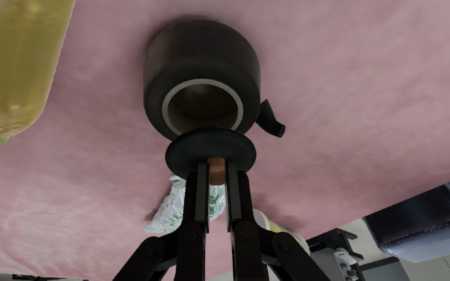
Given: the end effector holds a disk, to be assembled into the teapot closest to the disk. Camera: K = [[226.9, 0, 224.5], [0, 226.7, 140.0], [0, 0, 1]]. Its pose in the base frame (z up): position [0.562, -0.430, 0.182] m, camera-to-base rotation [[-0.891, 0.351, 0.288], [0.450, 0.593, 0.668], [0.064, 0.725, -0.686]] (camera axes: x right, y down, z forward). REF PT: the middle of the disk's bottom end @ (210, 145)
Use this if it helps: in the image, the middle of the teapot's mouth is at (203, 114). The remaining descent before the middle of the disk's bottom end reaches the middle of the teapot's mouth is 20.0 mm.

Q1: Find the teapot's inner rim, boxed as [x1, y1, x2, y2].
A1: [167, 84, 237, 138]

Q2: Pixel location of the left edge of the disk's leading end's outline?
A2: (180, 146)

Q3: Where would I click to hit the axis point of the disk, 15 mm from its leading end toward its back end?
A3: (211, 163)

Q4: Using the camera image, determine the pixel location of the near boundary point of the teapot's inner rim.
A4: (202, 83)

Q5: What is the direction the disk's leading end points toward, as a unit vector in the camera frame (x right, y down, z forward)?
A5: [-0.07, -0.76, 0.65]

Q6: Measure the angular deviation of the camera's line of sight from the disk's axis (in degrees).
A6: 51°

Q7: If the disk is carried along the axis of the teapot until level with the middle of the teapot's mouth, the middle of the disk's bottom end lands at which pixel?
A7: (210, 126)

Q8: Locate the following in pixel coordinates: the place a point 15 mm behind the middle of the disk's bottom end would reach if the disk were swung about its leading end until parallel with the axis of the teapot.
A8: (211, 162)

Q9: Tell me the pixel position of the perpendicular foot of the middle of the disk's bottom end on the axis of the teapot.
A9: (203, 133)

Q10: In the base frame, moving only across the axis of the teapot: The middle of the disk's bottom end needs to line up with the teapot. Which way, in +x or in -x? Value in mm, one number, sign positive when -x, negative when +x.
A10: 1.3

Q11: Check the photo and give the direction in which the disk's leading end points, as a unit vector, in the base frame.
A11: [-0.02, -0.04, -1.00]

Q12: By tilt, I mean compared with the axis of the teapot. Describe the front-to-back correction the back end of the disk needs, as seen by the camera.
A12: Leaning toward the camera

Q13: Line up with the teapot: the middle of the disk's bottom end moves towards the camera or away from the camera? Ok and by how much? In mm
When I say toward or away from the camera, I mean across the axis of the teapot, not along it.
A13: towards, 11.8 mm
